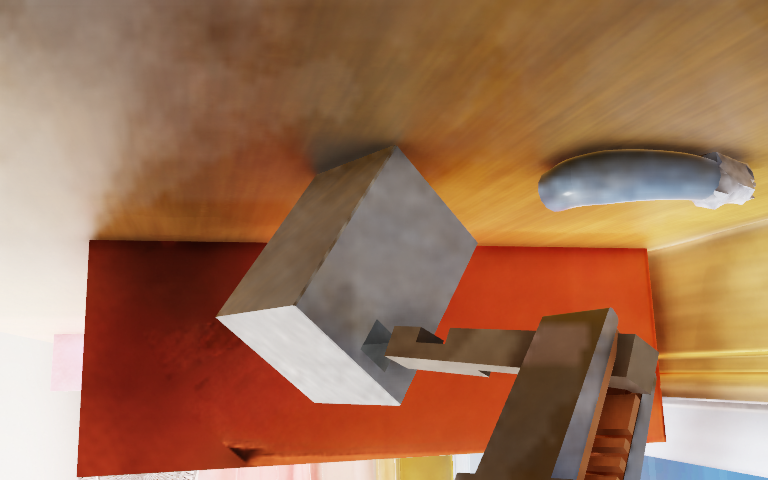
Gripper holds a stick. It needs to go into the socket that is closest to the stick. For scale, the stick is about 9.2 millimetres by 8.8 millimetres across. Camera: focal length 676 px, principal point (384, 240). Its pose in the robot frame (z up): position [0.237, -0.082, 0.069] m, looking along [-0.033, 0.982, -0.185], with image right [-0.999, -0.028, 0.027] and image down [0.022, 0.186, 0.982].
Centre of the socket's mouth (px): (380, 345)
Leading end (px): (401, 347)
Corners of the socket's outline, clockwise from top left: (376, 318), (400, 342), (384, 372), (360, 349)
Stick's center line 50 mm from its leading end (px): (546, 357)
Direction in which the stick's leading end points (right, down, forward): [-0.62, 0.08, 0.78]
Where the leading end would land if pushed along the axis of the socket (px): (380, 348)
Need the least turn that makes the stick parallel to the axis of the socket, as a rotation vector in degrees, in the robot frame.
[4, -3, -3]
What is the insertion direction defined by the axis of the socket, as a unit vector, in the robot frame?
[0.64, 0.77, 0.00]
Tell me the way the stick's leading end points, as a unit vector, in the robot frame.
[0.60, 0.80, -0.08]
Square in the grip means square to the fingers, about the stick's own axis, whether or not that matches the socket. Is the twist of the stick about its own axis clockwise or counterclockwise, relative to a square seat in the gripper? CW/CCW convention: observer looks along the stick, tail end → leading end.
Counterclockwise
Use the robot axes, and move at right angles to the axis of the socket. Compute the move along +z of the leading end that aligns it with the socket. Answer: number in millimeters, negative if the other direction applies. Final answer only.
-0.8
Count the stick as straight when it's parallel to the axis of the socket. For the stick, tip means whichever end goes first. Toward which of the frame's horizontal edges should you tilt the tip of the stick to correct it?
Toward the bottom edge
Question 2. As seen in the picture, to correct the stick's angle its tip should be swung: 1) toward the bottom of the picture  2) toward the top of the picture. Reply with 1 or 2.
1
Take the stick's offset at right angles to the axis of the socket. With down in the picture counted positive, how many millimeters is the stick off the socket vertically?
0.8 mm
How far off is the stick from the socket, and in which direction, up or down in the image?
0.8 mm down
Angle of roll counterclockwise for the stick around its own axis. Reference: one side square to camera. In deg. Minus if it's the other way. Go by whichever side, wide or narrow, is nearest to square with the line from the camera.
-19.7
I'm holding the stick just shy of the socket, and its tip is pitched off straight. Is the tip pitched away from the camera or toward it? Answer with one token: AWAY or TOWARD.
AWAY
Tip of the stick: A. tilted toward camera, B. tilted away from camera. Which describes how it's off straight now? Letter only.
B
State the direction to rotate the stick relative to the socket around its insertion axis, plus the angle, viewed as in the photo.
clockwise, 13.8°
